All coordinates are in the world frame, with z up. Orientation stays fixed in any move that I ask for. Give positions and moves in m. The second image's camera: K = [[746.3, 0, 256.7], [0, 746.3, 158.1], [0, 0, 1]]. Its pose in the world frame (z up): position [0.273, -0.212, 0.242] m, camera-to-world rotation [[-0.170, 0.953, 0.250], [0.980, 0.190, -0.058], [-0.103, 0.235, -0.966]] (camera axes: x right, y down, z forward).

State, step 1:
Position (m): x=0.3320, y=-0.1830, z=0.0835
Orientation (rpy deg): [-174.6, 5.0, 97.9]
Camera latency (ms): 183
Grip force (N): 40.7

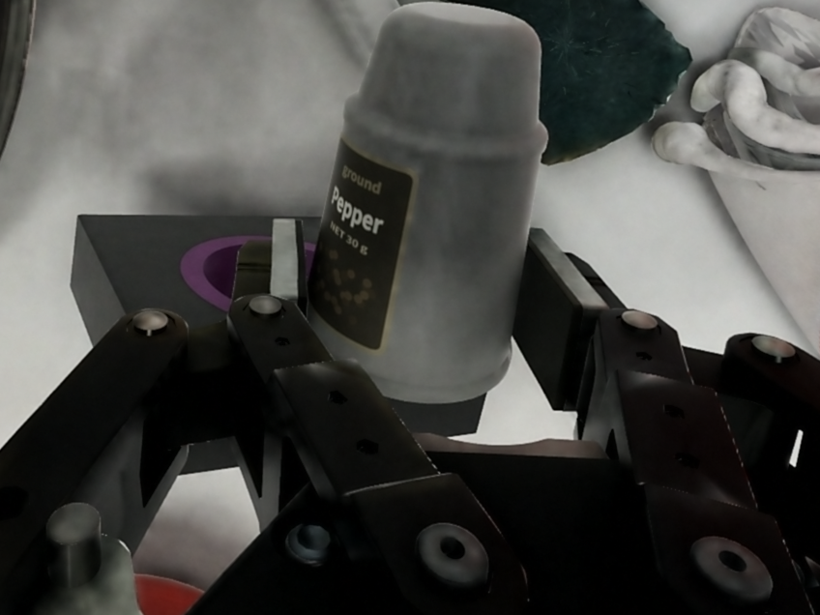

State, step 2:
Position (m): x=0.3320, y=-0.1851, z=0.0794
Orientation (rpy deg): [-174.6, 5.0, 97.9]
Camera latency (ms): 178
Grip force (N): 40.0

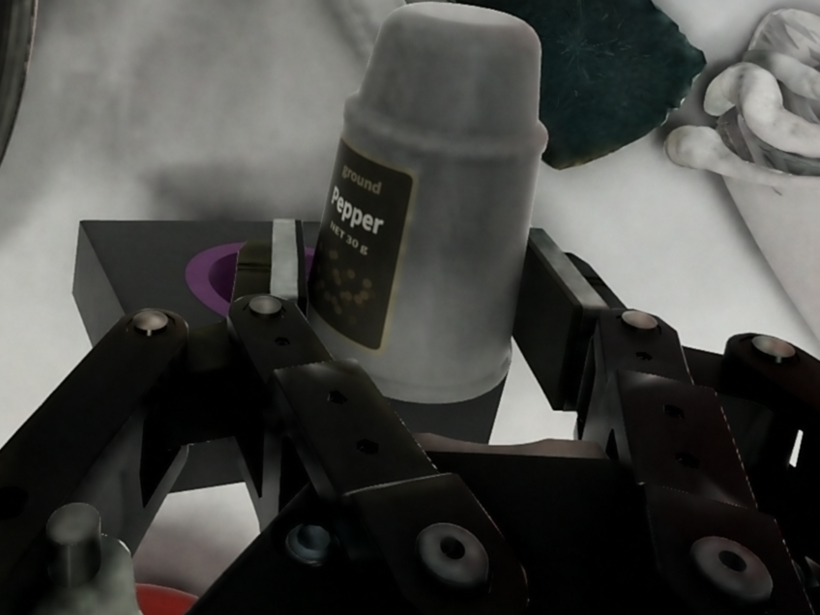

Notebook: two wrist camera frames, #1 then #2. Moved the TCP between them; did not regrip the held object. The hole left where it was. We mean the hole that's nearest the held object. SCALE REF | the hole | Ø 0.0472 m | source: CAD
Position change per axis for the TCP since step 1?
x=0.0000, y=-0.0021, z=-0.0041
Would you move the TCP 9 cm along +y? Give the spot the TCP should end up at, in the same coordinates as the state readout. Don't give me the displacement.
x=0.3320, y=-0.0951, z=0.0794
